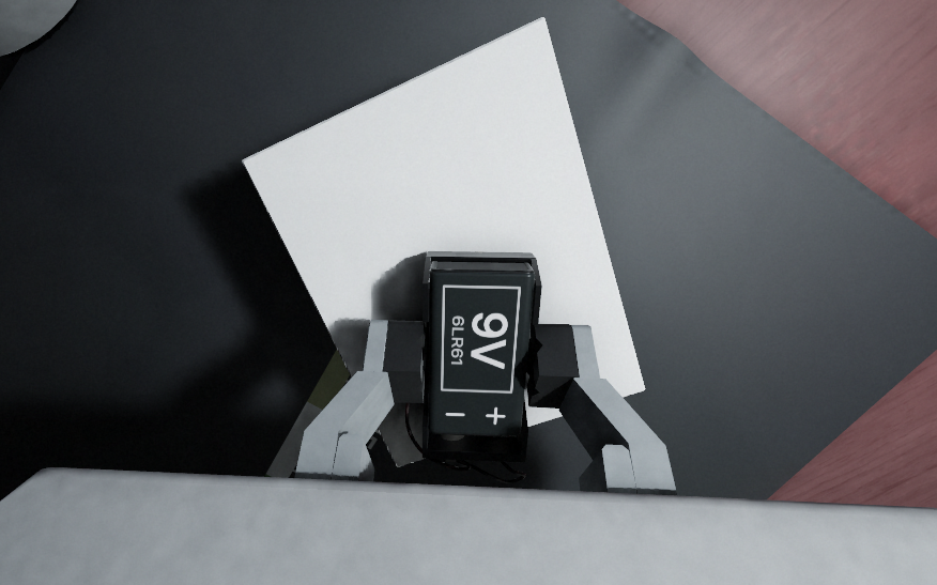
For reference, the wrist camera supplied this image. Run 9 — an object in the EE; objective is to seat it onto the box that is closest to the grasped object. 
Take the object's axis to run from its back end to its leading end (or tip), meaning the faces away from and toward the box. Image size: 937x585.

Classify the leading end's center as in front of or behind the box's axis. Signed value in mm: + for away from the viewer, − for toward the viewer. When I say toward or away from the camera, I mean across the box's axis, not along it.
18.4
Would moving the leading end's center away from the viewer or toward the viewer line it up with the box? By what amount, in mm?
18.4 mm toward
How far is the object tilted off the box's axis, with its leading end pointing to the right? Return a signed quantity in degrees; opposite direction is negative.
1
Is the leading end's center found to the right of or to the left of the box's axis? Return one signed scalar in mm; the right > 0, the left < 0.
3.5
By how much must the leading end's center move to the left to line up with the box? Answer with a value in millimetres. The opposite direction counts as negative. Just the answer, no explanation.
3.5
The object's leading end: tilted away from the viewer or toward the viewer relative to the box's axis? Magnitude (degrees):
1° away
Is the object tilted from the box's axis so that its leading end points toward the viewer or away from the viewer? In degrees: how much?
1° away
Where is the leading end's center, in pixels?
(475, 343)
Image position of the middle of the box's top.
(457, 283)
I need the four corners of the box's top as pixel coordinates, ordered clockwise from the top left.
(238, 159), (545, 13), (647, 392), (396, 469)
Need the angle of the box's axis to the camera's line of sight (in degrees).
15
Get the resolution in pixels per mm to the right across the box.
3.5
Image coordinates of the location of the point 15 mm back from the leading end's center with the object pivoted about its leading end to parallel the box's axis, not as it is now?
(477, 364)
